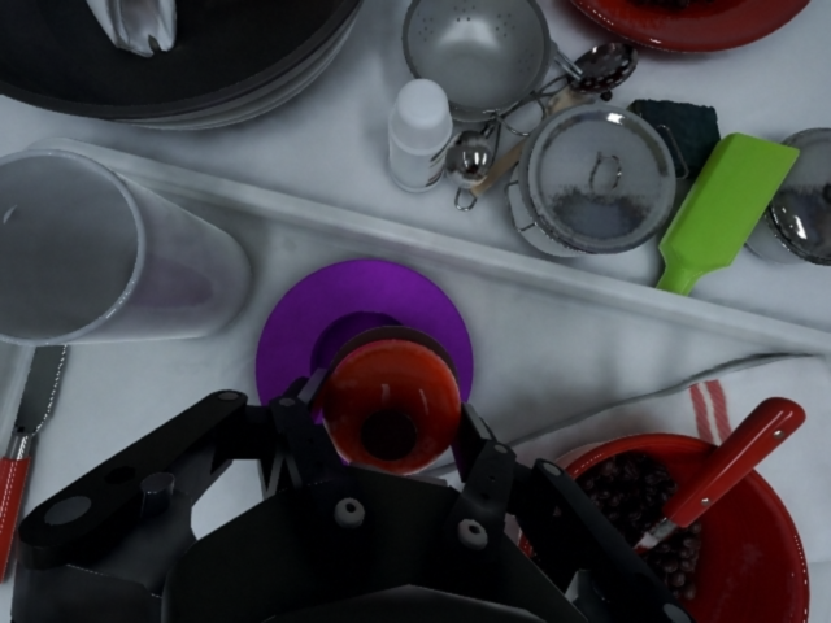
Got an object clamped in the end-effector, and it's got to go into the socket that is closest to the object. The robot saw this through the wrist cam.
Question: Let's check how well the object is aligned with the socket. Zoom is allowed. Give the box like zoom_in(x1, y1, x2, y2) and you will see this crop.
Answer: zoom_in(210, 240, 540, 570)
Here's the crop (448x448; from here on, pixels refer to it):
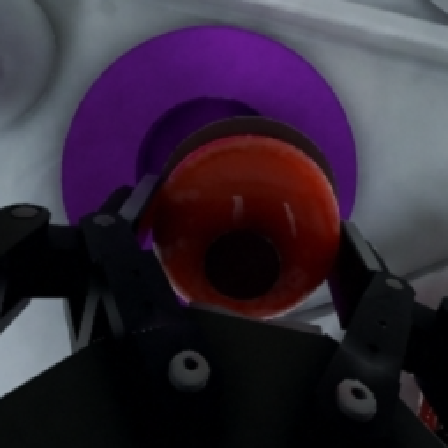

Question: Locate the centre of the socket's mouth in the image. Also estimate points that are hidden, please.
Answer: (211, 171)

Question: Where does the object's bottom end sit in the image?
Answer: (248, 202)

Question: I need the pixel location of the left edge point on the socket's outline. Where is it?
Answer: (134, 171)

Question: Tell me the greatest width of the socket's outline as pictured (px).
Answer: 153 px

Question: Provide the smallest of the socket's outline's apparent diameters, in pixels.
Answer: 149 px

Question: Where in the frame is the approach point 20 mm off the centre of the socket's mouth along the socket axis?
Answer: (206, 177)

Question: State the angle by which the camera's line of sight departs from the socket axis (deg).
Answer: 9°

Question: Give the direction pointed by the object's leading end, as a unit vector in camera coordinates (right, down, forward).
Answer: [-0.03, -0.23, 0.97]

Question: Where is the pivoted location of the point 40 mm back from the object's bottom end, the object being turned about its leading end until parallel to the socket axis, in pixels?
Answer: (246, 228)

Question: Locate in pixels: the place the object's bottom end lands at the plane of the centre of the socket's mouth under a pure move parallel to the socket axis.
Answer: (250, 186)

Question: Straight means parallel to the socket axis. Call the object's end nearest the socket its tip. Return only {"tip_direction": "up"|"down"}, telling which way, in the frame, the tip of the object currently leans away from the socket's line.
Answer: {"tip_direction": "up"}

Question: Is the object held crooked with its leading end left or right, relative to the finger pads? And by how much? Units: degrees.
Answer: Right, 1°

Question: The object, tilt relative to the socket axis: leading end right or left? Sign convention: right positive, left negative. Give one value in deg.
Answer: 1

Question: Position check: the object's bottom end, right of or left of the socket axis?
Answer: Right

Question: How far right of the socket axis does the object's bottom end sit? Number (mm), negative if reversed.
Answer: 18.8

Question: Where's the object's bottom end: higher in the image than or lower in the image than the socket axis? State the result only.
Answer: Lower
